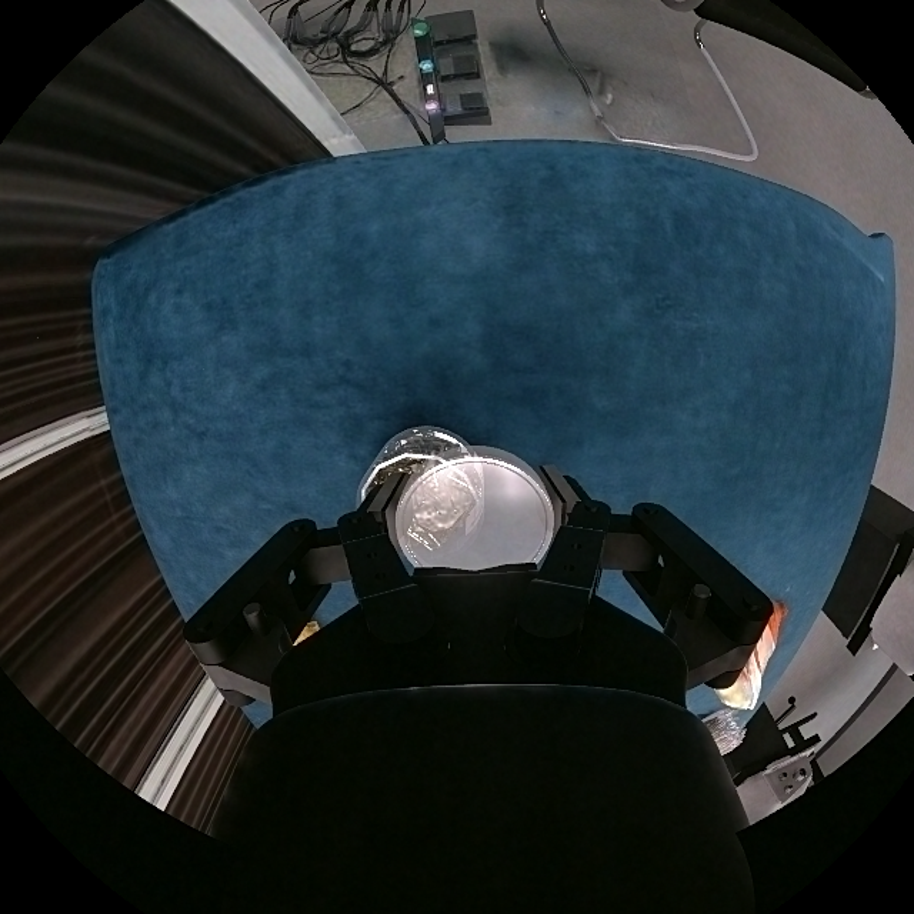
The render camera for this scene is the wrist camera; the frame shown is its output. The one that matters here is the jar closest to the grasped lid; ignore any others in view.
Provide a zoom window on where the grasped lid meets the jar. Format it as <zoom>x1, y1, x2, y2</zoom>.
<zoom>230, 340, 640, 750</zoom>
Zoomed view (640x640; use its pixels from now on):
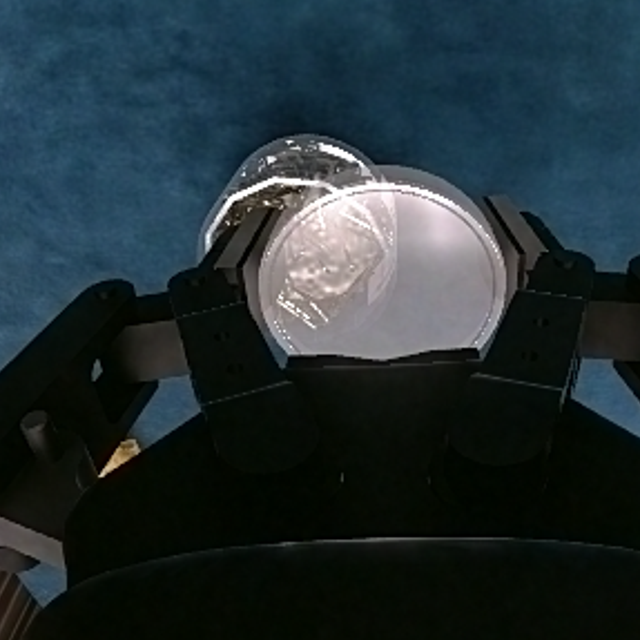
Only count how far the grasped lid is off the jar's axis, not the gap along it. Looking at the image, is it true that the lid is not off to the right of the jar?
No
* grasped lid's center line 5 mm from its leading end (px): x=382, y=288
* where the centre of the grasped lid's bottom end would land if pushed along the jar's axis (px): x=382, y=252
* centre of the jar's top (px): x=295, y=266
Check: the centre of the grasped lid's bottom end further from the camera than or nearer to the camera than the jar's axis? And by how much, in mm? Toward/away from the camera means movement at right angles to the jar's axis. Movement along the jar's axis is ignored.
nearer, 7.8 mm
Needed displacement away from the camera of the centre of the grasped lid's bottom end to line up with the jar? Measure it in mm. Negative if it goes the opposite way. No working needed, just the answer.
7.8
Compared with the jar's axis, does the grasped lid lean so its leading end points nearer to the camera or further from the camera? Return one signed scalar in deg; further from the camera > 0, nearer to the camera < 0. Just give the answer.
0
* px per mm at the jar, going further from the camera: 3.3
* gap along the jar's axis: 13.5 mm
